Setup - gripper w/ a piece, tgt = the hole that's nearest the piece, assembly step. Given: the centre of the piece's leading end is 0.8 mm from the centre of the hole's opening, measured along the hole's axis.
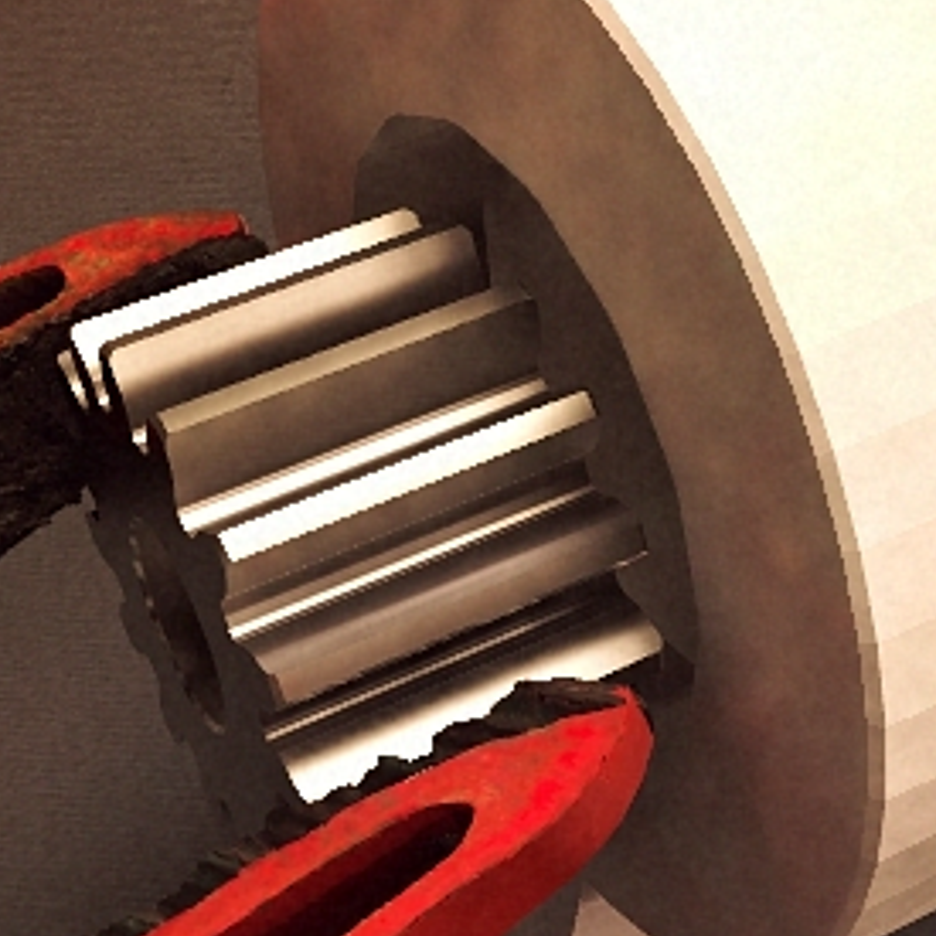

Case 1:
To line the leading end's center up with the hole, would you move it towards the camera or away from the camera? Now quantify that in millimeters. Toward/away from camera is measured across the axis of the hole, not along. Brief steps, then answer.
Leading end at (501, 494), hole at (505, 446)
Gap along the axis ≈ 0.8 mm
Pushed straight in, it lands at (511, 490)
Its miss has a component of 12.0 px away from the camera
Scale that way ≈ 5.04 px/mm
Offset = 12.0 / 5.04 = 2.4 mm
Answer: 2.4 mm towards

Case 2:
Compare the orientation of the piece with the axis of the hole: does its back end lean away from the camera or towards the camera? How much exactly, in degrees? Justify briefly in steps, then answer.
Leading end at (501, 494)
20 mm back along its center line: (247, 597)
If it were straight, that would be at (248, 600)
The difference has a component of 0.7 px towards the camera
At about 3.09 px/mm, that's 0.7 / 3.09 = 0.2 mm
Its back end leans asin(0.2 / 20) = 1° that way, so its leading end points away from the camera
Answer: 1° towards

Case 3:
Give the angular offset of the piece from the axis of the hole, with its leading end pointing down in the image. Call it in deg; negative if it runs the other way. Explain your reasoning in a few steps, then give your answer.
Leading end at (501, 494)
20 mm back along its center line: (247, 597)
If it were straight, that would be at (248, 600)
The difference has a component of 2.7 px up in the image
At about 14.58 px/mm, that's 2.7 / 14.58 = 0.2 mm
Its back end leans asin(0.2 / 20) = 1° that way, so its leading end points down in the image
Answer: 1

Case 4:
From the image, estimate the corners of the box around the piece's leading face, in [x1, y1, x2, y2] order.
[365, 210, 666, 765]

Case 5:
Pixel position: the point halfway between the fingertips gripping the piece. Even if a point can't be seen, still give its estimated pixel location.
(396, 513)

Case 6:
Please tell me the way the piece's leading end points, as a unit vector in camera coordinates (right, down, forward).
[0.89, -0.37, 0.26]

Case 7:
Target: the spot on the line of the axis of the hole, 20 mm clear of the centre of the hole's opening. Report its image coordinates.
(248, 551)
